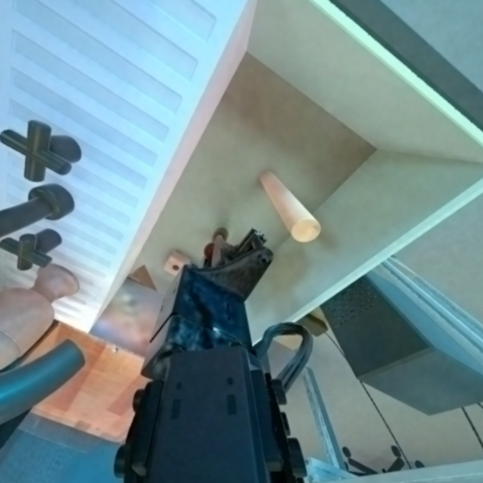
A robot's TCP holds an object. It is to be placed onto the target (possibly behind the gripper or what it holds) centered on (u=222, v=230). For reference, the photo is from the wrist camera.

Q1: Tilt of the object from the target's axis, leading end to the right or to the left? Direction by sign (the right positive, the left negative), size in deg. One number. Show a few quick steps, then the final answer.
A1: Leading end at [221, 233]
50 mm back along its center line: [215, 246]
If it were straight, that would be at [220, 258]
The difference has a component of 5.9 px to the left
At about 0.96 px/mm, that's 5.9 / 0.96 = 6.1 mm
Its rear end leans asin(6.1 / 50) = 7° that way, so its leading end points to the right
Final answer: 7

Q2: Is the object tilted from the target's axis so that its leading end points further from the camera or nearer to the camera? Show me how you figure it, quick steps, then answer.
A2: If it were straight, the object would be seen about 32° from end-on
It's seen about 18° from end-on
Its rear end leans 32 - 18 = 14° nearer to the camera, so its leading end points further from the camera
Final answer: Further

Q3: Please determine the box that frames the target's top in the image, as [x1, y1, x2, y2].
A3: [209, 218, 235, 240]

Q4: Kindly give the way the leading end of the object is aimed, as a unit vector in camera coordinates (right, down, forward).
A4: [0.23, -0.18, 0.96]

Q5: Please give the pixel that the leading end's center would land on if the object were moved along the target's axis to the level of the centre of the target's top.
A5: [222, 230]

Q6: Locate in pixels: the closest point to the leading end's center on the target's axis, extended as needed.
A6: [222, 233]
